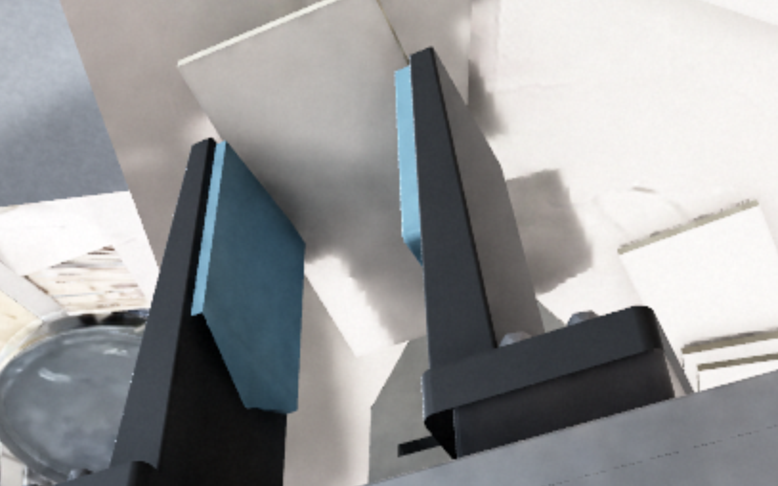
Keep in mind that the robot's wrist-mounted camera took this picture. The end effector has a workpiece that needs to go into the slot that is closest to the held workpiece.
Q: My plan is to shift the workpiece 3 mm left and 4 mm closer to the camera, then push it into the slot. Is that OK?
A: Yes. It's already straight, so go ahead.
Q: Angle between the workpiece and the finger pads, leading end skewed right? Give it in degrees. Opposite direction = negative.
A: -2
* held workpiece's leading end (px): [438, 327]
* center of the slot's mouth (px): [480, 428]
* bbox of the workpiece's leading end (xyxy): [356, 296, 524, 357]
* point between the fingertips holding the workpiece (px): [348, 159]
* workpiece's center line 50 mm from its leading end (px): [329, 129]
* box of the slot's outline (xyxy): [397, 398, 567, 457]
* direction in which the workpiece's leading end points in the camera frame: [0.42, 0.77, 0.48]
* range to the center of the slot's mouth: 22.5 cm
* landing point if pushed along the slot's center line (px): [483, 408]
